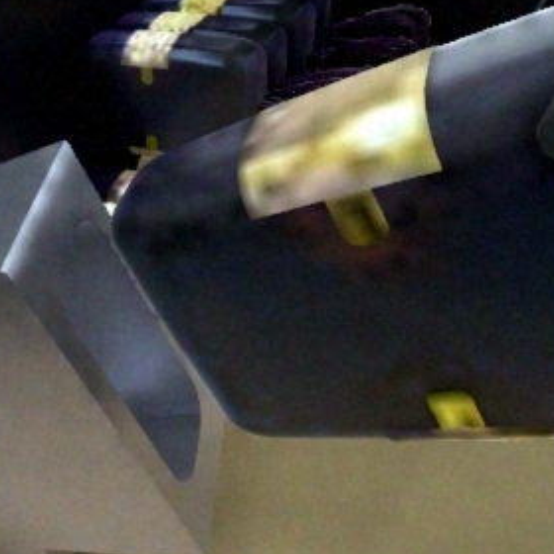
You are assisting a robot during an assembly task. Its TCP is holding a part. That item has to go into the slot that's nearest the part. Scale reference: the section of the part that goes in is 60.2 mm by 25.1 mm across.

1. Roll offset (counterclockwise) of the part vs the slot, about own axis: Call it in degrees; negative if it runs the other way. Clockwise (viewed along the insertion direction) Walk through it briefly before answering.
Across its leading end, its midline runs from (113, 211) to (232, 395)
Matched to the slot, that would run from (109, 217) to (234, 388)
So it's rolled about 5° clockwise
Final answer: -5

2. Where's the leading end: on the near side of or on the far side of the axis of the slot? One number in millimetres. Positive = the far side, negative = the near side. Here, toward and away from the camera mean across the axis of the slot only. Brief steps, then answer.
Leading end at (176, 308), slot at (139, 356)
Gap along the axis ≈ 9.5 mm
Pushed straight in, it lands at (131, 316)
Its miss has a component of 0.6 px to the near side
Scale that way ≈ 2.09 px/mm
Offset = 0.6 / 2.09 = 0.3 mm
Final answer: -0.3

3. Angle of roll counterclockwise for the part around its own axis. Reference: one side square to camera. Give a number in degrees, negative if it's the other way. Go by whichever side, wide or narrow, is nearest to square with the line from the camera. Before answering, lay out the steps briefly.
Across its leading end, its midline runs from (113, 211) to (232, 395)
Square to the camera, that would run from (149, 189) to (204, 433)
So it's rolled about 36° counterclockwise
Final answer: 36

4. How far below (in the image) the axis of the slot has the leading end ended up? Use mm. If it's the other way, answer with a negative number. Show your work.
Leading end at (176, 308), slot at (139, 356)
Gap along the axis ≈ 9.5 mm
Pushed straight in, it lands at (131, 316)
Its miss has a component of 40.7 px toward the top of the picture
Scale that way ≈ 4.86 px/mm
Offset = 40.7 / 4.86 = 8.4 mm
Final answer: -8.4

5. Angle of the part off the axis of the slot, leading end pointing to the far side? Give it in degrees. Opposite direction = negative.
8

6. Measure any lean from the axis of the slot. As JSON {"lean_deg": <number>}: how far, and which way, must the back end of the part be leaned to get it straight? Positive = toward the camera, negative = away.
{"lean_deg": -8}
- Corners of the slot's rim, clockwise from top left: (86, 203), (204, 401), (189, 499), (50, 293)
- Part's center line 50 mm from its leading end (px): (489, 250)
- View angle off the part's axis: 60 deg
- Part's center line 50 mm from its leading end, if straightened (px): (495, 255)
